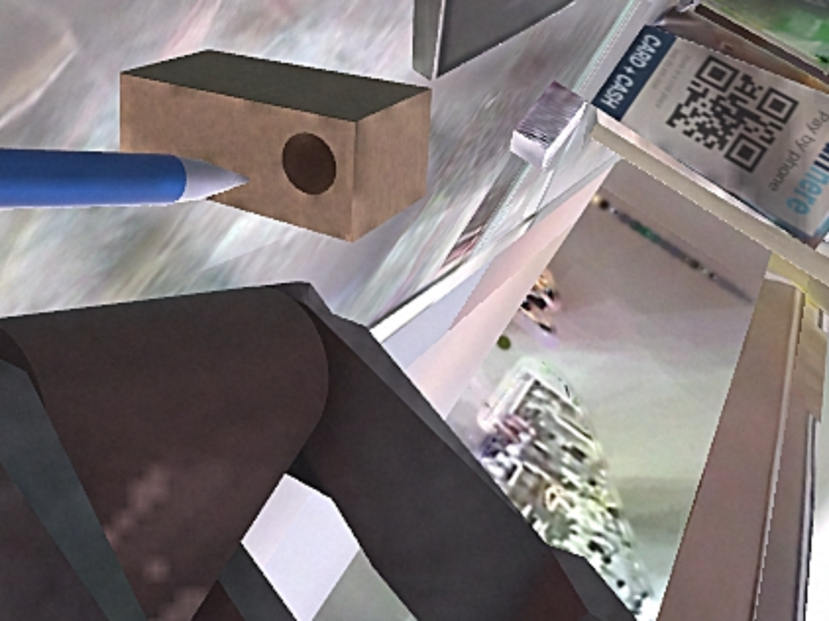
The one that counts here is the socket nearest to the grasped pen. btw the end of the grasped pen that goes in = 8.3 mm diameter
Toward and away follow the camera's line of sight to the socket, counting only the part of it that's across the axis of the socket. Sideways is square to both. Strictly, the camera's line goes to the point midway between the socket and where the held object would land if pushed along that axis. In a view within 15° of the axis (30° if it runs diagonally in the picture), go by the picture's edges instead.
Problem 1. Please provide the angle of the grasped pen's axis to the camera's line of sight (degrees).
37°

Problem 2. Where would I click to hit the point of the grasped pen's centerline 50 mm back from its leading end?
[38, 178]

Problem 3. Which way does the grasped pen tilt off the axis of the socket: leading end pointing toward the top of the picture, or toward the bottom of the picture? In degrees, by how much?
Down, 14°

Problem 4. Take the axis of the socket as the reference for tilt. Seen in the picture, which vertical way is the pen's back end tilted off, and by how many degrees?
Up, 14°

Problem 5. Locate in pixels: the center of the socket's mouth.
[308, 163]

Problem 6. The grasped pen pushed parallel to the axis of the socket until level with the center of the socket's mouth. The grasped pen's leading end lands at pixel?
[306, 152]

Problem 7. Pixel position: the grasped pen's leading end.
[247, 179]
